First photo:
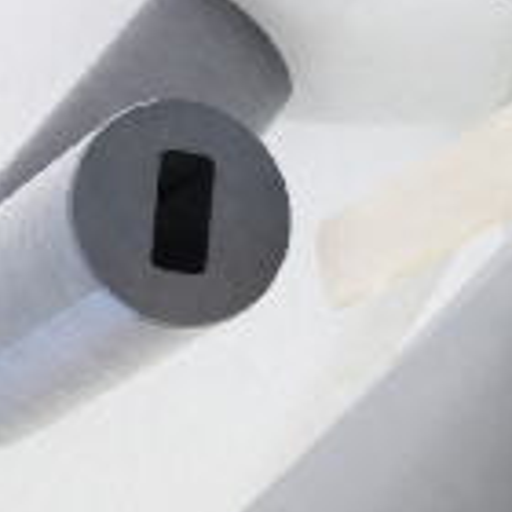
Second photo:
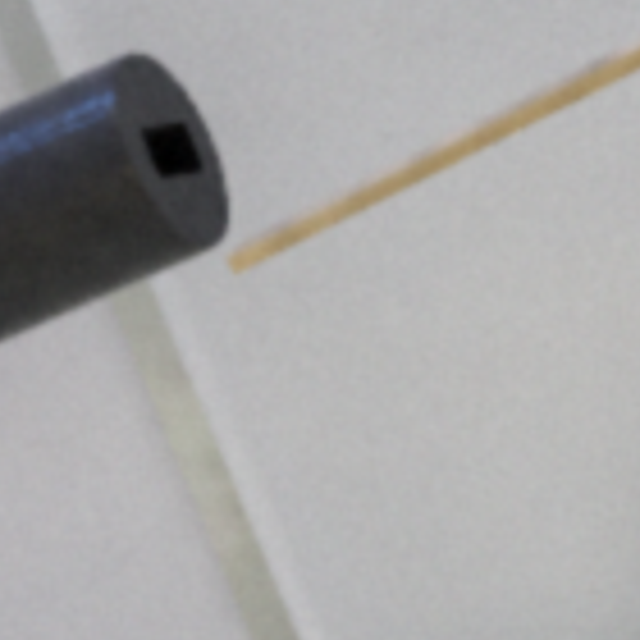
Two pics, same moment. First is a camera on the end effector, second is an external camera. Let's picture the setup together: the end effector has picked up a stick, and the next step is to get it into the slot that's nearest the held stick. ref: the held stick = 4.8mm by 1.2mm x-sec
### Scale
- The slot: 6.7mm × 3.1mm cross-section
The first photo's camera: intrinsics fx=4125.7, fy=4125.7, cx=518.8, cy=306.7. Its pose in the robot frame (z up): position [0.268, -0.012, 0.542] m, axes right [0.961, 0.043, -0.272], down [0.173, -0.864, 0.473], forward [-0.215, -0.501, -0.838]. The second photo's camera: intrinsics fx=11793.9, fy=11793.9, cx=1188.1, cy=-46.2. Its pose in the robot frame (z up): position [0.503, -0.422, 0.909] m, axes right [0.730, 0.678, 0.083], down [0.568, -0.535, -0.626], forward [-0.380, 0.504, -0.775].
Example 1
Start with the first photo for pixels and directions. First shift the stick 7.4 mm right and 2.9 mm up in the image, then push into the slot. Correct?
Not yet. That move goes the wrong way. Tilt the stick's back end 2.9° right, pivoting on its leading end. Roll it 12.5° clockwise, as seen from its back end. Move the stick 7.4 mm left and 2.9 mm up in the image. Then slide it straight in.
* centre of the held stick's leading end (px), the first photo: (329, 268)
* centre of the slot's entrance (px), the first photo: (183, 212)
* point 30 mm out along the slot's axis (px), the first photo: (388, 72)
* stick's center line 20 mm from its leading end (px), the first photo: (453, 194)
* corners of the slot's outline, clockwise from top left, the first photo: (160, 147), (216, 157), (205, 277), (149, 267)
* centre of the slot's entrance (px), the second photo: (172, 150)
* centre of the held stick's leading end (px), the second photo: (240, 257)
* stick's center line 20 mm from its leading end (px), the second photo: (521, 114)
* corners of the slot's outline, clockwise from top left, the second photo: (139, 128), (184, 122), (204, 171), (159, 178)
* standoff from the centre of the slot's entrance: 2.5 mm
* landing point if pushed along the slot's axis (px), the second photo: (204, 273)
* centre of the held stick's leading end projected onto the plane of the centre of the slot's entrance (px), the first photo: (313, 277)
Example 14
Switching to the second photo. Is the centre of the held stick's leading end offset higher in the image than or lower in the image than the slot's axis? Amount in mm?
lower, 7.4 mm
